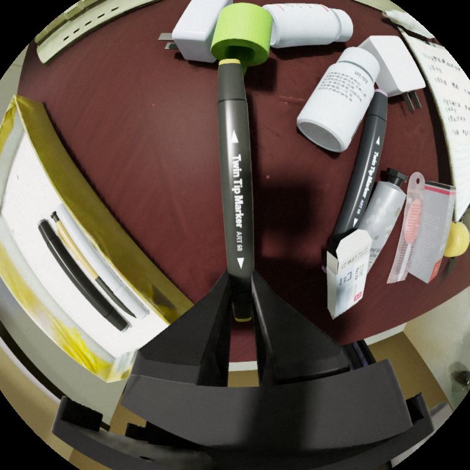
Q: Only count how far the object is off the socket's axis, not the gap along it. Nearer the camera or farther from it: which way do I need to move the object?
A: Nearer the camera.

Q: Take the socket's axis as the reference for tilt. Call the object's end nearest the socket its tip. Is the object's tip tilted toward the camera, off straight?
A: No.

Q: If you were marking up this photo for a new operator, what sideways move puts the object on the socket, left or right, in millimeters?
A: Right, 4.1 mm

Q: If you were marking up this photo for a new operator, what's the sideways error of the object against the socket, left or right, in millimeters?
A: Left, 4.1 mm

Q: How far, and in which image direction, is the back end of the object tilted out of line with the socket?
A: 10° to the right
